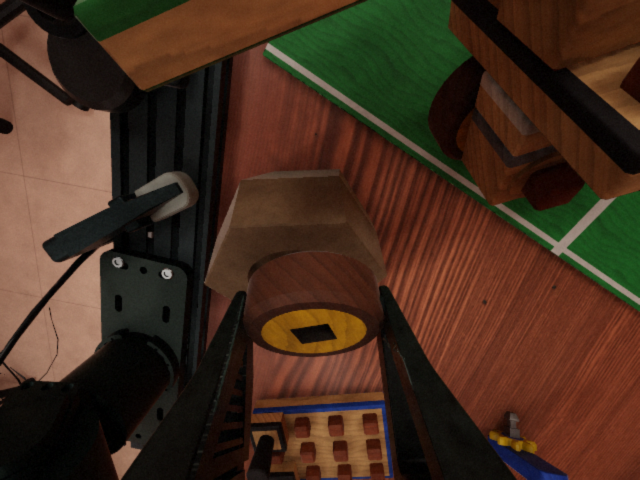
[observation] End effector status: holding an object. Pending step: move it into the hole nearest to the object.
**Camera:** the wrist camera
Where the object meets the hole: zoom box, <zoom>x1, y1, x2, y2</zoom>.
<zoom>120, 70, 450, 400</zoom>
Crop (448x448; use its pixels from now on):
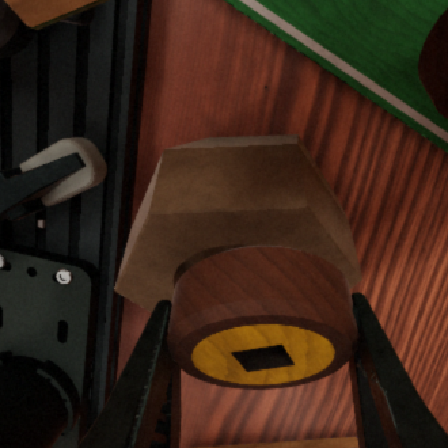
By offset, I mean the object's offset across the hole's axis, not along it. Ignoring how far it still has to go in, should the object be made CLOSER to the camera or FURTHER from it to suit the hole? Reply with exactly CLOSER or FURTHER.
FURTHER
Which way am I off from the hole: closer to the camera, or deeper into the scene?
Closer to the camera.
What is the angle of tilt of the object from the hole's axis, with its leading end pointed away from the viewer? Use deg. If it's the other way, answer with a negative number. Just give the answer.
0
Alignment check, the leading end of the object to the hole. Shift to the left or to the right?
Left
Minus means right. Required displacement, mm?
8 mm
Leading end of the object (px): [262, 294]
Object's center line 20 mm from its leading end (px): [263, 358]
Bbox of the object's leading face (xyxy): [178, 241, 344, 332]
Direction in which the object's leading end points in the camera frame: [-0.03, -0.75, 0.66]
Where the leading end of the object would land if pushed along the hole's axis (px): [260, 233]
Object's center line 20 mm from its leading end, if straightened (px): [264, 358]
